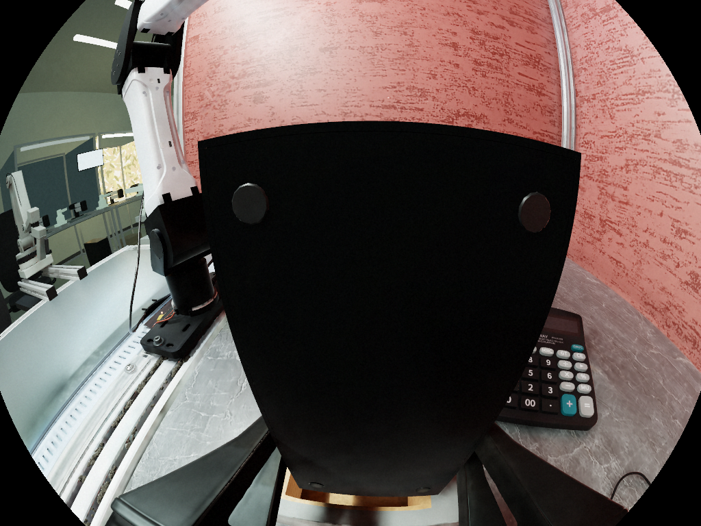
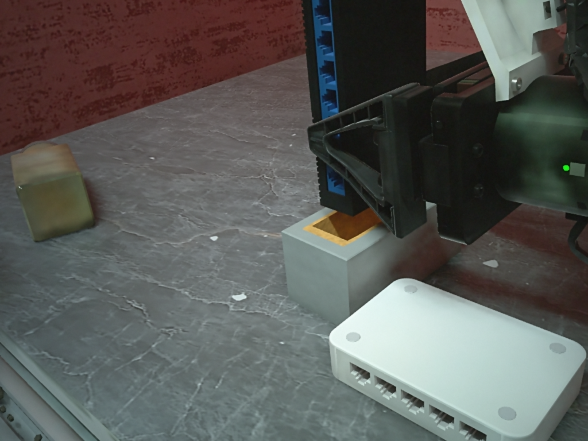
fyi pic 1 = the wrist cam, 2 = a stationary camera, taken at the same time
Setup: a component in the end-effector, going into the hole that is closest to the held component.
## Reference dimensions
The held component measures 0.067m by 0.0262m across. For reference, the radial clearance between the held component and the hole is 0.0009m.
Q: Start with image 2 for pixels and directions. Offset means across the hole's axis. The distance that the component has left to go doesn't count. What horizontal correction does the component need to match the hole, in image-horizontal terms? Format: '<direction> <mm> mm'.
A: left 3.4 mm
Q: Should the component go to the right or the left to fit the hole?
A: It should go to the left.
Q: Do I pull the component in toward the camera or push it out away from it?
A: Pull it in toward the camera, 7.6 mm.
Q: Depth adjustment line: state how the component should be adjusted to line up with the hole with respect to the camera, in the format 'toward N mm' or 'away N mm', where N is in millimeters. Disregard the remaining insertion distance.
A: toward 7.6 mm
